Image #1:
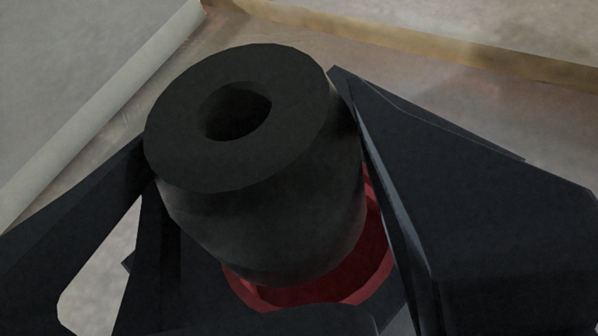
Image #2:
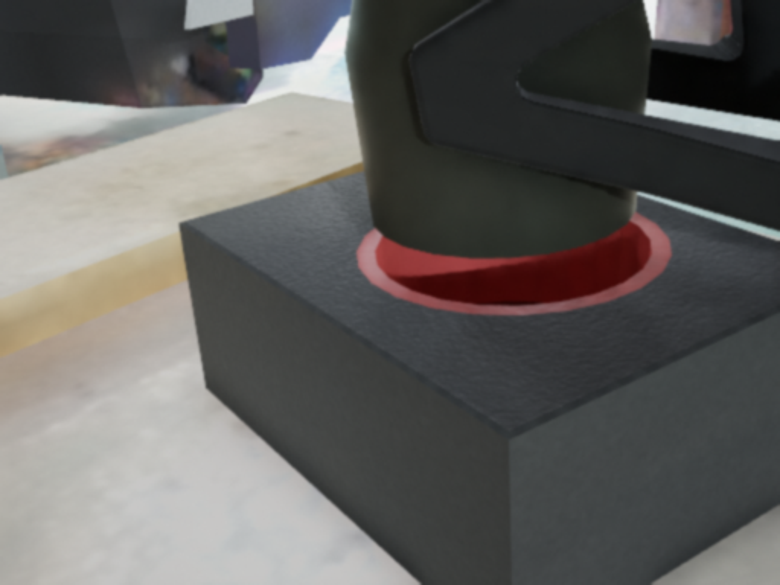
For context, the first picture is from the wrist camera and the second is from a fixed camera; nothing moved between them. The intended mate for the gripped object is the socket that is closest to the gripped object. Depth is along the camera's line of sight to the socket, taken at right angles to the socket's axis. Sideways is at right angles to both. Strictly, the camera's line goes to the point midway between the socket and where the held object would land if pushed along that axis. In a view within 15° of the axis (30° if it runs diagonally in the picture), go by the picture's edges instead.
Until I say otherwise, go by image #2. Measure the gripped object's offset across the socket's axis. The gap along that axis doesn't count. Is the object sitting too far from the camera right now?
No
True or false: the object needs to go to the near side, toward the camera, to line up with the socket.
False
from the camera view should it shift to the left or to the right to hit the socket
to the right
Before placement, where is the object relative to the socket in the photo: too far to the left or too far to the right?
It's too far to the left.
